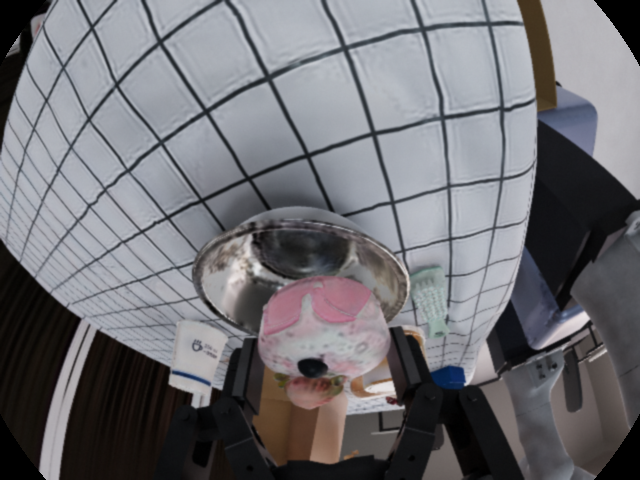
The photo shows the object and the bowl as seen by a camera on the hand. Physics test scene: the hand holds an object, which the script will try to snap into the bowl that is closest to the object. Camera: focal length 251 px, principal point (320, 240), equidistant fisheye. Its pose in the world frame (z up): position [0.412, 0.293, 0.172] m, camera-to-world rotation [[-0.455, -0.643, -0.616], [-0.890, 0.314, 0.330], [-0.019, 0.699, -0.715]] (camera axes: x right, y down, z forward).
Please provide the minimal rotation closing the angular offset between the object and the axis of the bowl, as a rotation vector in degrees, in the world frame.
[-6, -3, 0]
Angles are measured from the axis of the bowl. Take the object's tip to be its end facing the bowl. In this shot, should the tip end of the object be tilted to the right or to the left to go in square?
It should be tilted to the right.
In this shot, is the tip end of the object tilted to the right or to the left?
It's tilted to the left.
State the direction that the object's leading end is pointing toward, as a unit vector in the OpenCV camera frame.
[-0.05, -0.64, 0.77]
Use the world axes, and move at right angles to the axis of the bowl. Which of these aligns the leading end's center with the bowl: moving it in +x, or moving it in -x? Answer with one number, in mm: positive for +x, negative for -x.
5.5
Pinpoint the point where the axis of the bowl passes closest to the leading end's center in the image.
(298, 310)
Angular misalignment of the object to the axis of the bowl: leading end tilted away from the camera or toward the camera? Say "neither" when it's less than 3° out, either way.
away
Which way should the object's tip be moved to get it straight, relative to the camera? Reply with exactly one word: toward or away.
toward
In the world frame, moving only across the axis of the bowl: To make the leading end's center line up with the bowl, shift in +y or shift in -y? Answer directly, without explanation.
+y
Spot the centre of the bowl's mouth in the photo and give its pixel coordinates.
(299, 305)
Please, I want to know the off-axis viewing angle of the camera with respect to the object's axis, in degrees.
56°
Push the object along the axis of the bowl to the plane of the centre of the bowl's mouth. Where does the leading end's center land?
(324, 304)
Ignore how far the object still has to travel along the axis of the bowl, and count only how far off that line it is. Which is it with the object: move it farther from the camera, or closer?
Move it farther from the camera, 2.4 mm.
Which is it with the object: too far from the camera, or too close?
Too close to the camera, 2.4 mm.
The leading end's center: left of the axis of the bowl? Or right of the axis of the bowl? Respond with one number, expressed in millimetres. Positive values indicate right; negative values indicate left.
15.3
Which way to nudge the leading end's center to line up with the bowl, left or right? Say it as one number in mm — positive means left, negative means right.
15.3
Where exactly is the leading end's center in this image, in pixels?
(324, 309)
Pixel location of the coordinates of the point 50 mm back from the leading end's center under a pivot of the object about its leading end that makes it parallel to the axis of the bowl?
(323, 392)
